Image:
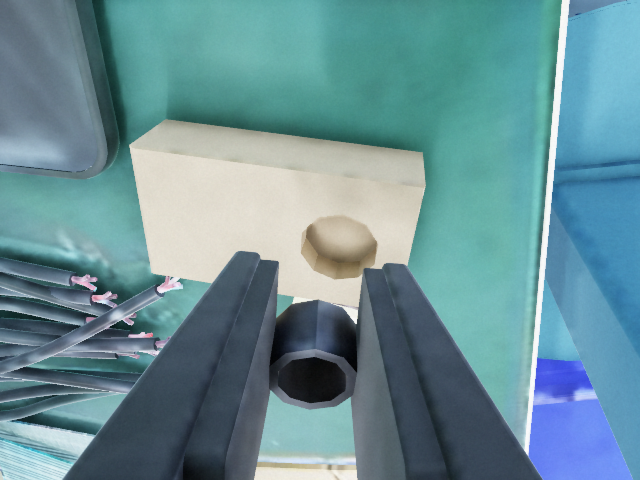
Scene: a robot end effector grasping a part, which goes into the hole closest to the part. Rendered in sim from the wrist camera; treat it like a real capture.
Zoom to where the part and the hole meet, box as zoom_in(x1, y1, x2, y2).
zoom_in(180, 140, 430, 390)
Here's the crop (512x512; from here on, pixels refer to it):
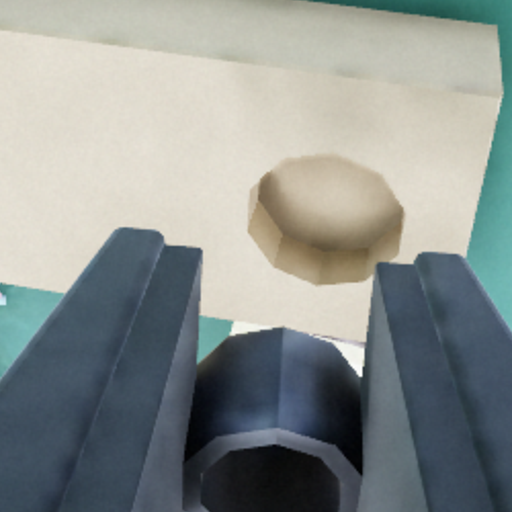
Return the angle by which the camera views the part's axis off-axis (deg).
46°
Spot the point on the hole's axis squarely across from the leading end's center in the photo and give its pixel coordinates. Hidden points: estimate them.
(290, 375)
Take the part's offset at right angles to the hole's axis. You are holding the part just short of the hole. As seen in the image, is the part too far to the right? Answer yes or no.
No
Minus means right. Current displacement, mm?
1 mm
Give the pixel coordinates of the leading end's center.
(276, 390)
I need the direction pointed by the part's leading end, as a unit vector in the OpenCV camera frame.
[0.03, -0.56, 0.83]
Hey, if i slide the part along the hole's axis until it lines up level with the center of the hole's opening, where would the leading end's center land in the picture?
(313, 236)
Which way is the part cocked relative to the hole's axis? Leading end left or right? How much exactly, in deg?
left, 7°
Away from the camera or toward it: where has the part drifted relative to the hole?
Away from it
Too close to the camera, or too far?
Too far.
